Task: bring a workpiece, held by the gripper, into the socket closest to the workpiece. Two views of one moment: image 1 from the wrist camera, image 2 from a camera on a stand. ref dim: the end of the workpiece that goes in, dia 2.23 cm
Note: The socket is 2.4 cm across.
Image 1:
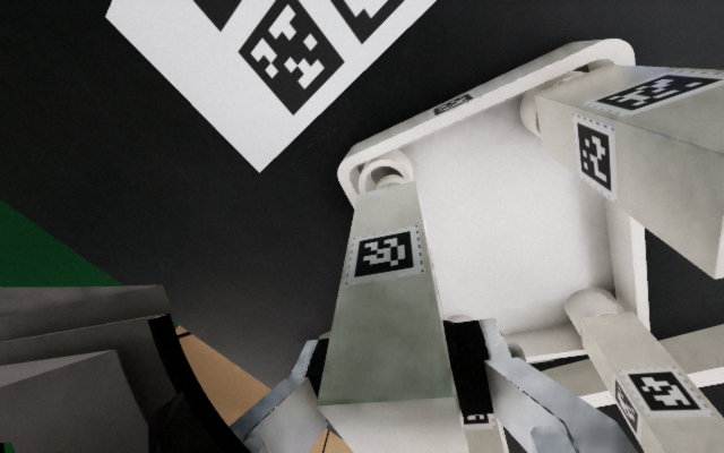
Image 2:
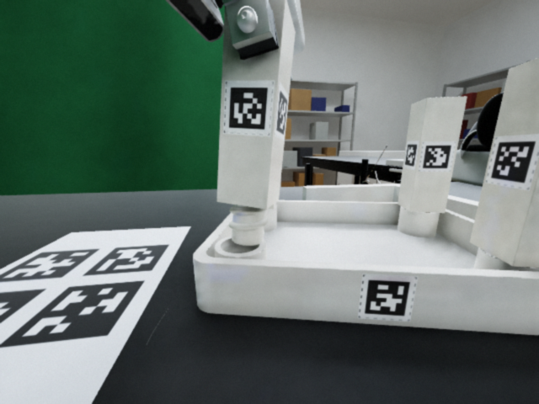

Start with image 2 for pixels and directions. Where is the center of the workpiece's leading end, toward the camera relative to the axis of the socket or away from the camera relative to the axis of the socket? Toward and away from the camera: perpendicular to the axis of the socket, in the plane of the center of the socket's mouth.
away
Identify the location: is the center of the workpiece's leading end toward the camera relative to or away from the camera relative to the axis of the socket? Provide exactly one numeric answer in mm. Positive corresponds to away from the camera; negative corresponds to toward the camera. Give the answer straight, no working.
+3
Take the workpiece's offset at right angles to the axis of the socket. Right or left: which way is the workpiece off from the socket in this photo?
It's off to the right.
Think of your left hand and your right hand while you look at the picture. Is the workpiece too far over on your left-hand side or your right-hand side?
It's too far over on the right-hand side.
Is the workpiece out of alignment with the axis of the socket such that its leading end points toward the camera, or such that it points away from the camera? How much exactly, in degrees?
toward, 1°
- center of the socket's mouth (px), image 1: (384, 185)
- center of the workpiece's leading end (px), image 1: (392, 189)
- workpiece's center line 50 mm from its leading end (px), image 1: (393, 240)
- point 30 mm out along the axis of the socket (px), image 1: (379, 208)
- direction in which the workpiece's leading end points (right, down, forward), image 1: [0.08, -0.56, 0.82]
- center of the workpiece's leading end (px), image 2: (247, 240)
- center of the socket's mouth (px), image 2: (240, 244)
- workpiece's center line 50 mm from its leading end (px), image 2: (252, 161)
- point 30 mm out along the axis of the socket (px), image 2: (238, 197)
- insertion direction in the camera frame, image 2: [0.00, 0.97, 0.24]
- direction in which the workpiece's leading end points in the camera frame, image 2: [-0.09, 0.98, 0.20]
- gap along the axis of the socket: 1 mm
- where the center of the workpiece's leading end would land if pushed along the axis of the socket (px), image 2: (247, 242)
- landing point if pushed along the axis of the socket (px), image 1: (392, 188)
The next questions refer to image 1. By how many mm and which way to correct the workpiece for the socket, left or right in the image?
5 mm left
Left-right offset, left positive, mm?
-5 mm
